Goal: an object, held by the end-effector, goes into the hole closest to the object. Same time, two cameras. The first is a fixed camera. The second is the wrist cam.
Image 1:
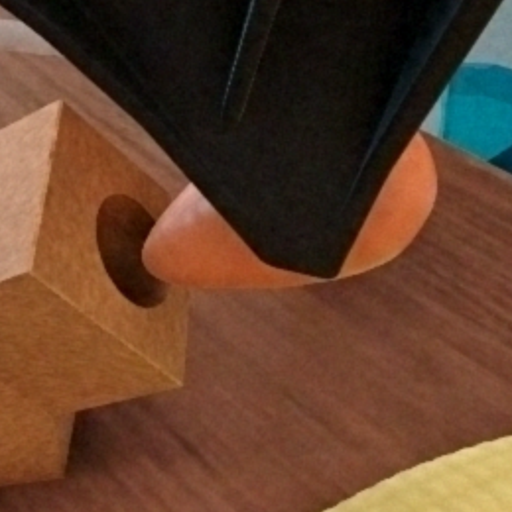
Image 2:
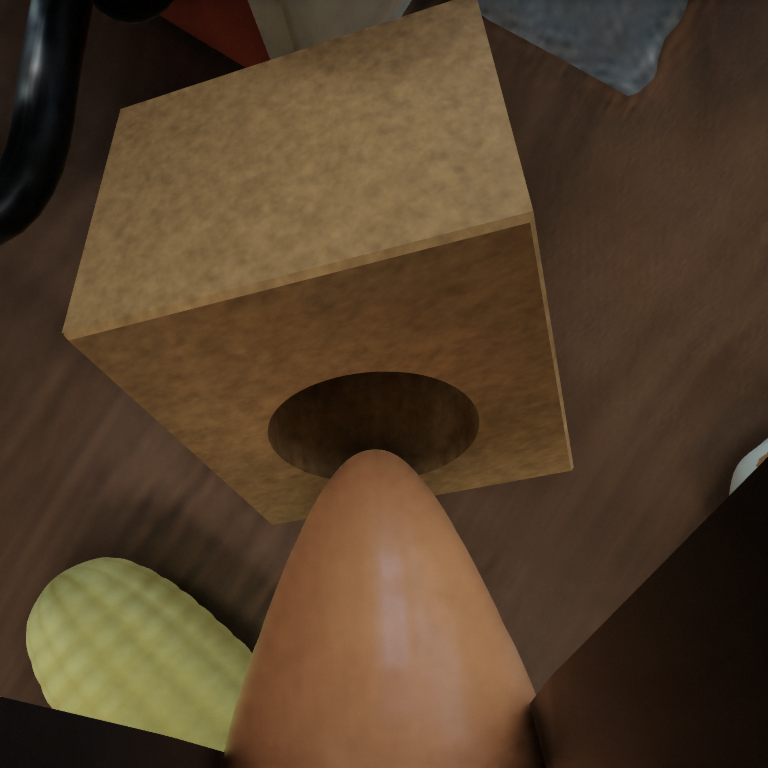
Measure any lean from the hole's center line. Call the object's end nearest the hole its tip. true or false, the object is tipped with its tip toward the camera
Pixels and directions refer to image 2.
false

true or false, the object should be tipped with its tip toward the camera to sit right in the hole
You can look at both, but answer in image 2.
true

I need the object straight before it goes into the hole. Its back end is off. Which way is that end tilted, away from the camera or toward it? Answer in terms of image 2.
Toward the camera.

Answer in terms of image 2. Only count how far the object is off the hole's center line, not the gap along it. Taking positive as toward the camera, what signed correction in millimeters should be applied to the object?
+3.9 mm
